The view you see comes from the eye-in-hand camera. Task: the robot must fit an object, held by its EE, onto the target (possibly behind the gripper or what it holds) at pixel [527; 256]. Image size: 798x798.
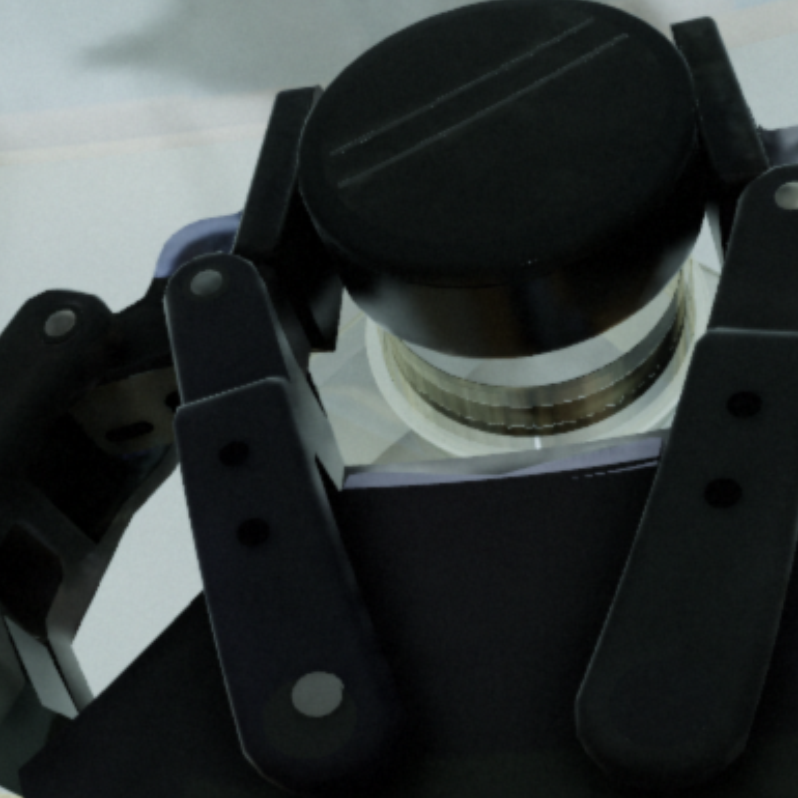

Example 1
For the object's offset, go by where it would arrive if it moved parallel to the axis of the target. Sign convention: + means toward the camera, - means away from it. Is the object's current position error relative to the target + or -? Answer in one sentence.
The error is -.

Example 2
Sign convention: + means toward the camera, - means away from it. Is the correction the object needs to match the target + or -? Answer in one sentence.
The correction is +.

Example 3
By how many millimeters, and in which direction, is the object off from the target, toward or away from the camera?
2.5 mm away from the camera

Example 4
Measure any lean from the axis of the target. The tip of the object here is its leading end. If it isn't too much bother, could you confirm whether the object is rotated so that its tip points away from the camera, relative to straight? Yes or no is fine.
No

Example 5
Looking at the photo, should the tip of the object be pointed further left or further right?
It should be pointed further left.
